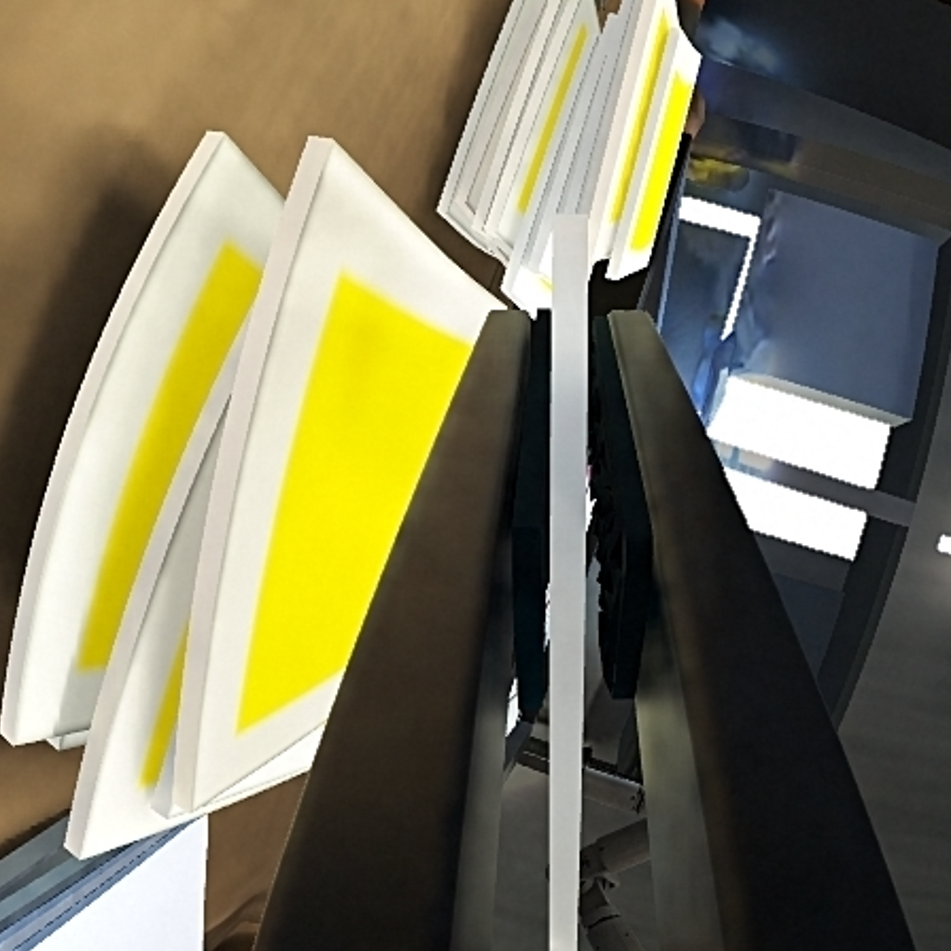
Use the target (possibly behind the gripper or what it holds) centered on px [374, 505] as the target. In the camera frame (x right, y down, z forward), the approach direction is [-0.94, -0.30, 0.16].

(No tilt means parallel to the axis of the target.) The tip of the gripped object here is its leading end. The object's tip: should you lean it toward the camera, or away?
away
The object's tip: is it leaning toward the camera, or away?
toward
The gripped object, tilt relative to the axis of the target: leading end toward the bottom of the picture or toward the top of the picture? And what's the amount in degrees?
down, 19 degrees
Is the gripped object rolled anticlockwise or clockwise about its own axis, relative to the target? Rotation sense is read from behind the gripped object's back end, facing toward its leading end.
anticlockwise
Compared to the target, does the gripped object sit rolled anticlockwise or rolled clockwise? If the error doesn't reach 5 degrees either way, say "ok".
ok
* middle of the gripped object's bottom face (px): [552, 568]
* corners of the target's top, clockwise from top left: [332, 142], [512, 294], [405, 659], [181, 839]
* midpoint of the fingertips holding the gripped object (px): [568, 373]
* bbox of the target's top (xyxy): [181, 142, 512, 839]
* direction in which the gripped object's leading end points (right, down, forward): [-1.00, -0.01, 0.00]
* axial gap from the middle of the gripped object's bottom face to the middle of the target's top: 38.7 mm
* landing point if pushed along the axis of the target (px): [373, 502]
